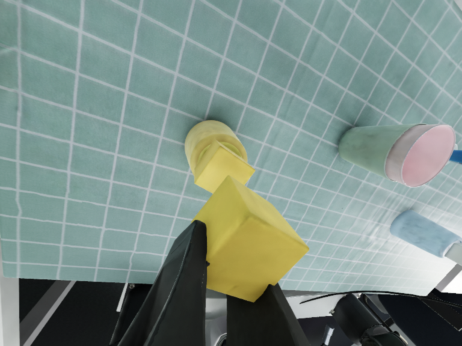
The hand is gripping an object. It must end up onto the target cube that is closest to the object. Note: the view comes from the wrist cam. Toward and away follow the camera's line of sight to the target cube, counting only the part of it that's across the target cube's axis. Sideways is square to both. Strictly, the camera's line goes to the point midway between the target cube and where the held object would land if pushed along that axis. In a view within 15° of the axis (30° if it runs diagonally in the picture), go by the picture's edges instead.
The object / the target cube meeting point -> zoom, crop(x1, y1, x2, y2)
crop(150, 120, 320, 290)
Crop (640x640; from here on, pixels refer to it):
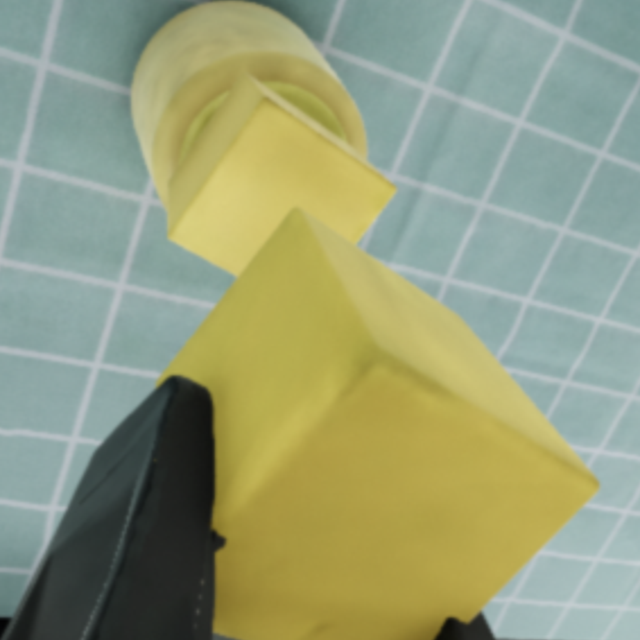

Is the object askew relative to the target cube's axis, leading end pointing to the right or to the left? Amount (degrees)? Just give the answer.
Right, 0.5 degrees

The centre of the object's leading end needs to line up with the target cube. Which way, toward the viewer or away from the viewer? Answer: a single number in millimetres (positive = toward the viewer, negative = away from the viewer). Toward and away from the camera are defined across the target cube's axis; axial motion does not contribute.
7.4

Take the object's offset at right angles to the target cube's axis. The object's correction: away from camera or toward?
Toward the camera.

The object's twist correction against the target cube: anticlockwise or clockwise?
The twist correction is anticlockwise.

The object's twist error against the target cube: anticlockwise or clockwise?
The twist error is clockwise.

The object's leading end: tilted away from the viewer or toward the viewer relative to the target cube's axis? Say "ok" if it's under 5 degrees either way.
ok

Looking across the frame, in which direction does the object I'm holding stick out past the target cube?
To the left.

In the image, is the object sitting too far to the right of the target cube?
No

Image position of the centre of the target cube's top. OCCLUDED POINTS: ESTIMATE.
[286, 213]

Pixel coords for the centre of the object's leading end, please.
[313, 347]

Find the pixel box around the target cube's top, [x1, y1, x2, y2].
[164, 94, 400, 315]

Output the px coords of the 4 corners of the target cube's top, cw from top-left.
[264, 94], [400, 189], [304, 315], [164, 239]

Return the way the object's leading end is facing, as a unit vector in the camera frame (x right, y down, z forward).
[-0.21, -0.35, 0.91]

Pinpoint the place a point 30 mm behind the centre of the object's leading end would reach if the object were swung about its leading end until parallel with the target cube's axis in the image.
[376, 506]

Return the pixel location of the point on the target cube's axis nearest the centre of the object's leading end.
[328, 295]

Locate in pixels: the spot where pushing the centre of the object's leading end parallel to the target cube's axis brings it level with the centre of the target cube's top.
[276, 253]
